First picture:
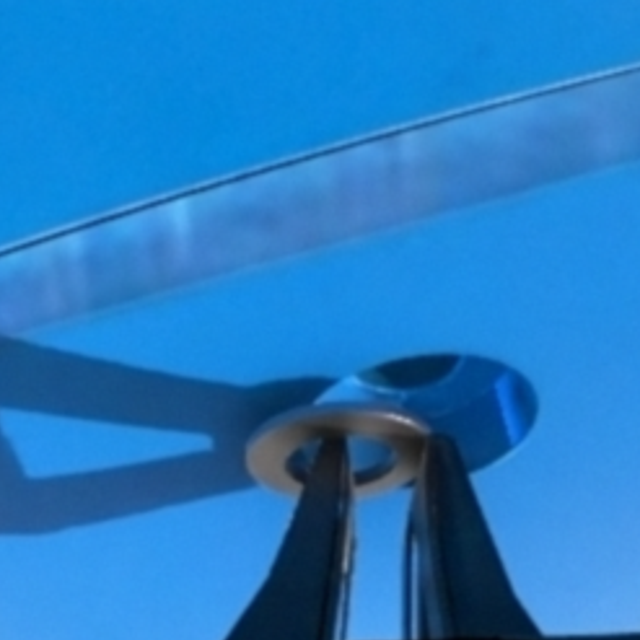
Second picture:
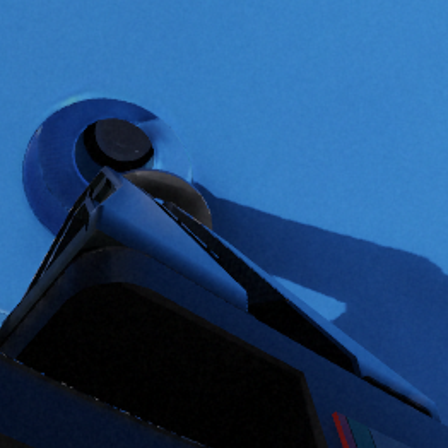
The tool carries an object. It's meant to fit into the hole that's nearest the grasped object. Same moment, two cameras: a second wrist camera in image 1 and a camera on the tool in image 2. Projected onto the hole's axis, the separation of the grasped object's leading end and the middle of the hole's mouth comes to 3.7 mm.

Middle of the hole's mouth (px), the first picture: (420, 429)
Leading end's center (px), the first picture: (339, 448)
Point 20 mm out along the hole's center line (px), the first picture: (441, 536)
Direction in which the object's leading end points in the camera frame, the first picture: [-0.14, -0.72, 0.68]
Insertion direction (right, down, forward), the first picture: [-0.16, -0.68, 0.72]
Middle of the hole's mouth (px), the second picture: (106, 181)
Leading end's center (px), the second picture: (147, 227)
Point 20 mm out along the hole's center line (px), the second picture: (94, 220)
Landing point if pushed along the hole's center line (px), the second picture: (148, 220)
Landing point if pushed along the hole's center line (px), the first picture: (337, 429)
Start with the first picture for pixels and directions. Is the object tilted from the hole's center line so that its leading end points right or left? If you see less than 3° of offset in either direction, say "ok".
ok
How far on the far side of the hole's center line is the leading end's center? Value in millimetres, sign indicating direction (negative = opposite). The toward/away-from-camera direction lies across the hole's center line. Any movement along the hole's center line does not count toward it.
-3.8
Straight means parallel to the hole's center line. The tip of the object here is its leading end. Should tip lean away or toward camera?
away
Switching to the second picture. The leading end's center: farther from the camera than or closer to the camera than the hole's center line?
Farther
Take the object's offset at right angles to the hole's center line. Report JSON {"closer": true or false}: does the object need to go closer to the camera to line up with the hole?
{"closer": true}
